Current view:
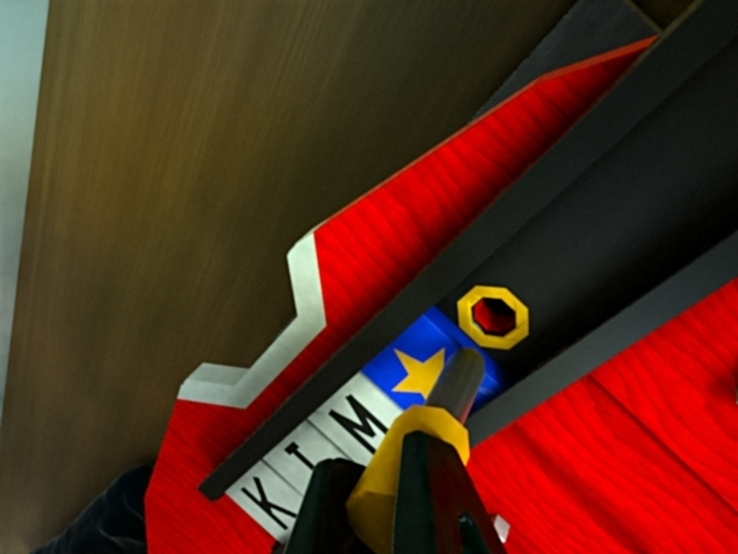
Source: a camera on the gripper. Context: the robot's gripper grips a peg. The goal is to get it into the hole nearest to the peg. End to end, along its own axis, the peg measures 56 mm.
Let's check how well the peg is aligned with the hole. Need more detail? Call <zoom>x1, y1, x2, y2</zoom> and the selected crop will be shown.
<zoom>380, 270, 590, 480</zoom>
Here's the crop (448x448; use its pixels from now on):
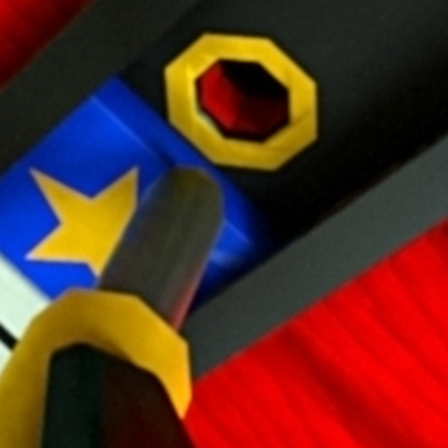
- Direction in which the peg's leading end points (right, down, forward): [0.39, -0.44, 0.81]
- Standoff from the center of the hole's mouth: 11.0 mm
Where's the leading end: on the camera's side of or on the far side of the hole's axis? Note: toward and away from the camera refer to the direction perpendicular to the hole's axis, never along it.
Far side
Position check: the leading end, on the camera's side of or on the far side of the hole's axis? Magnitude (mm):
6.5 mm to the far side
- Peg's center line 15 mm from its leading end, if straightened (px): (153, 269)
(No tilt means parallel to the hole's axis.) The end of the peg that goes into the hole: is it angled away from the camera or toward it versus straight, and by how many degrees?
Away from the camera, 2°
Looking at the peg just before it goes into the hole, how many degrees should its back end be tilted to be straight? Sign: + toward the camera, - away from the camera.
-2°
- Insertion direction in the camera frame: [0.40, -0.46, 0.79]
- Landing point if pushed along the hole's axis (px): (217, 141)
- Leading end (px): (192, 191)
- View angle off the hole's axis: 35 degrees
